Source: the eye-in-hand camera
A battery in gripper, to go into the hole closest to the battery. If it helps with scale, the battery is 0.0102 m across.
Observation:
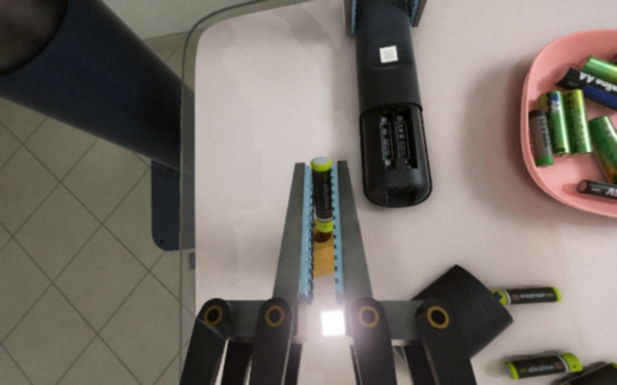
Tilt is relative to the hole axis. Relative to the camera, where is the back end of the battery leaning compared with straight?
Away from the camera

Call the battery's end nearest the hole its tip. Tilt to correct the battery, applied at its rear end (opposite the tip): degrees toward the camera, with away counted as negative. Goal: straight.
10°

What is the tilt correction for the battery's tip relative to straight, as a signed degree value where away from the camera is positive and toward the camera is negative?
+10°

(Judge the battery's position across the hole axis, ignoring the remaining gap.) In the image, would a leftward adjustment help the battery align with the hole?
Yes
